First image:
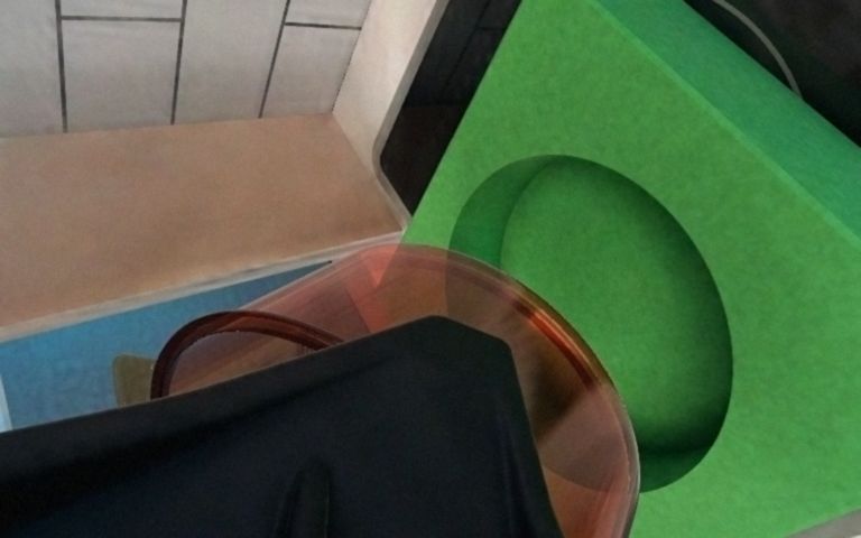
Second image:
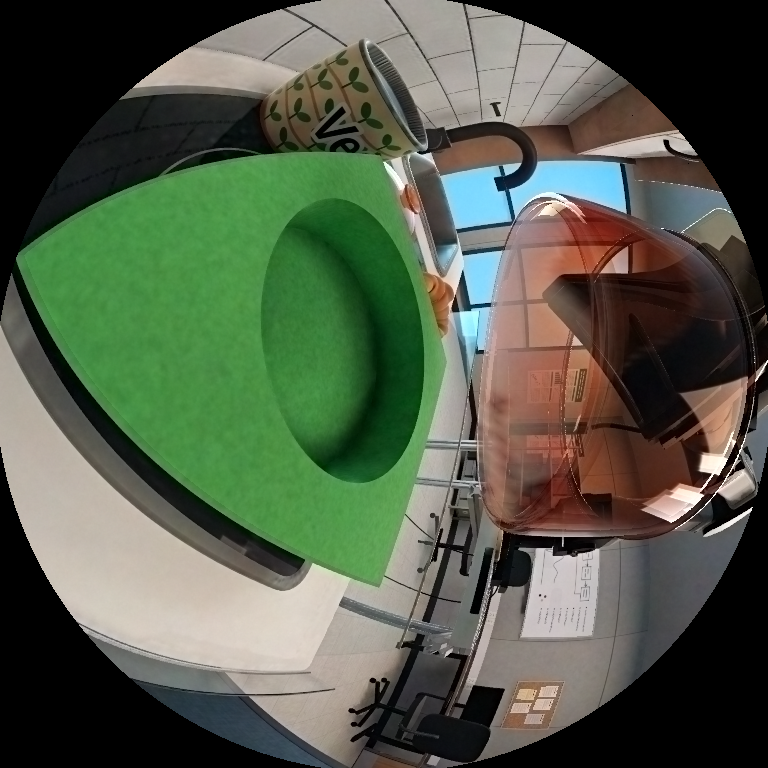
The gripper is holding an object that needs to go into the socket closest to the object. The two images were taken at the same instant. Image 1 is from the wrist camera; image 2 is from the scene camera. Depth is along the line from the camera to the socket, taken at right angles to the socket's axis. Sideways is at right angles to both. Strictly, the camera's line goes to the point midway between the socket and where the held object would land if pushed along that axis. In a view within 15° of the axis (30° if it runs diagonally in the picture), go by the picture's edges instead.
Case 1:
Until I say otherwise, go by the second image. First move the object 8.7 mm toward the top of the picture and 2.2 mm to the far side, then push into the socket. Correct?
No. Swing the object's rear end 11° toward the top of the picture and 15° to the near side, pivoting on its leading end. Then make that move, and push it straight in.

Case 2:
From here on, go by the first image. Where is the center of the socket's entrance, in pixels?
[557, 327]

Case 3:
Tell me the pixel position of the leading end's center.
[448, 416]

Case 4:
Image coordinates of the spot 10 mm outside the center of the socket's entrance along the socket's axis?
[529, 340]

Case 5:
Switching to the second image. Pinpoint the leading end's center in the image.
[508, 358]

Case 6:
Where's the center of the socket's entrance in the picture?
[378, 336]

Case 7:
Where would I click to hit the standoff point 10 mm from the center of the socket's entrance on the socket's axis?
[410, 332]

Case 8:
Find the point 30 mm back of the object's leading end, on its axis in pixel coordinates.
[605, 375]

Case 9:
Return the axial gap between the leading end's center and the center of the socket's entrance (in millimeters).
36.1 mm

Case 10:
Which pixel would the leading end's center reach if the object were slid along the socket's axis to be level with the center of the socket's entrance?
[377, 366]

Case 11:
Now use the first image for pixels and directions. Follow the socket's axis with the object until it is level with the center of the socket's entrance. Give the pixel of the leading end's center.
[558, 362]
